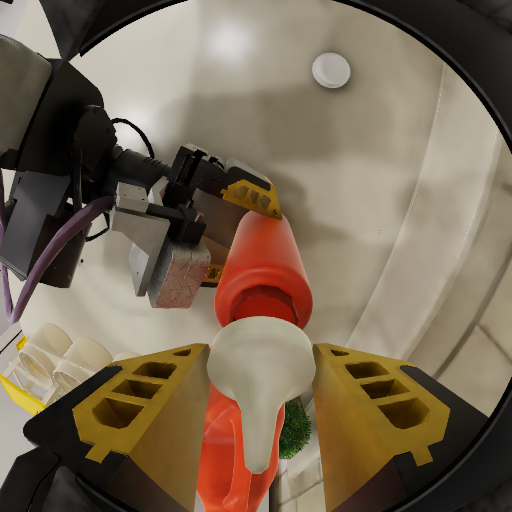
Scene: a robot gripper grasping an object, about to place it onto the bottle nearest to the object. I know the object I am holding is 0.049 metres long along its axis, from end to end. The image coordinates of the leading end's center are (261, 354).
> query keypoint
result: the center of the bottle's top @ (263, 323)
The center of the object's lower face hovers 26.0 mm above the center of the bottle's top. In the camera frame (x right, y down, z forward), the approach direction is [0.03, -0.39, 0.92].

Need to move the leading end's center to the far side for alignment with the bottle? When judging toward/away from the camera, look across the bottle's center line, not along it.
Yes

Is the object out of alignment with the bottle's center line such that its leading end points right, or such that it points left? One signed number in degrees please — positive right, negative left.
1

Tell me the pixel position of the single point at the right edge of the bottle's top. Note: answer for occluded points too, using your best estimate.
(298, 323)

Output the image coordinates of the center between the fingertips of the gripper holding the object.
(261, 355)

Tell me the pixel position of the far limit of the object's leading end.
(261, 385)

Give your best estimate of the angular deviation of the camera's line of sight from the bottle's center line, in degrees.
38

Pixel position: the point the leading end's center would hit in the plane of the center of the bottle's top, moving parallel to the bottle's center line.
(262, 316)

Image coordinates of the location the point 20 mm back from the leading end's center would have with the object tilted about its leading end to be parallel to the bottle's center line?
(261, 393)
